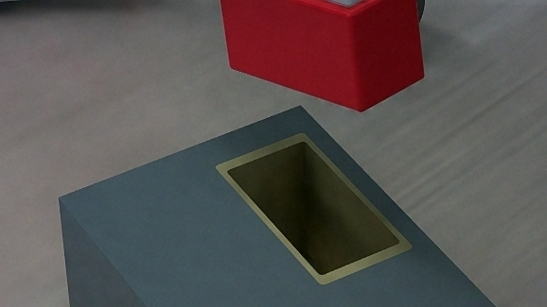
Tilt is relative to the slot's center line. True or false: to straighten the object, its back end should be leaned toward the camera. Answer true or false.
true

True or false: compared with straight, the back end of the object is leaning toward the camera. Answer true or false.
false

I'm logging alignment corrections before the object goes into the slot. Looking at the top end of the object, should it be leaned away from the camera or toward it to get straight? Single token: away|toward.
toward

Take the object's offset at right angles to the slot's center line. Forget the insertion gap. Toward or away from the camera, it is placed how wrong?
Too much toward the camera

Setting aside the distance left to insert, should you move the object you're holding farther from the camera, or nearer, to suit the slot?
Farther

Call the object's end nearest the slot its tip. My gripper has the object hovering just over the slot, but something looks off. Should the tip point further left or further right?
Further left.

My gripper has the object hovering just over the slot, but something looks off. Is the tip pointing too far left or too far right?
Too far right.

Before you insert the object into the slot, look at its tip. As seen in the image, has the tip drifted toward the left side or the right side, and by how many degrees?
The right side, 6 degrees

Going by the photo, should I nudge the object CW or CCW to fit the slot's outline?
Nudge it 14° CW.

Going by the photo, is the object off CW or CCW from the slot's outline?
It's off 14° CCW.

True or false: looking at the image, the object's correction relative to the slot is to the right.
False
